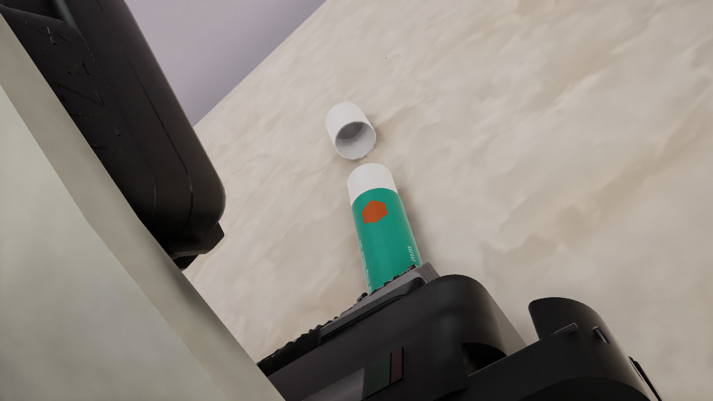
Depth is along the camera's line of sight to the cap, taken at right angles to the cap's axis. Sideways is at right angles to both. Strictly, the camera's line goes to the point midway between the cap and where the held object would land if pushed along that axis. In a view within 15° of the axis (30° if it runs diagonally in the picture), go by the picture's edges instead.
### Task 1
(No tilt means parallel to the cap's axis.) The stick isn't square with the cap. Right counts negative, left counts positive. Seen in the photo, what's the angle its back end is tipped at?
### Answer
8°
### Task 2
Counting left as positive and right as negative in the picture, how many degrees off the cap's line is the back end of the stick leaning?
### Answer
8°
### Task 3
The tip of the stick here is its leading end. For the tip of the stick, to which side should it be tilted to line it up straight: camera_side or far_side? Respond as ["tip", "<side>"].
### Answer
["tip", "far_side"]
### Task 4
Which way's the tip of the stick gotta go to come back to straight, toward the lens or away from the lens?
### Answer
Away
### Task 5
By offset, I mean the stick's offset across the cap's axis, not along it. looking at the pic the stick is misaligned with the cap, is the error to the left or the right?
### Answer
to the left
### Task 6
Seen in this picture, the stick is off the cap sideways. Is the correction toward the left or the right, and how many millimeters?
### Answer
Toward the right, 3 mm
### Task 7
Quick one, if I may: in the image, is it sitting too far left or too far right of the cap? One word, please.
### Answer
left
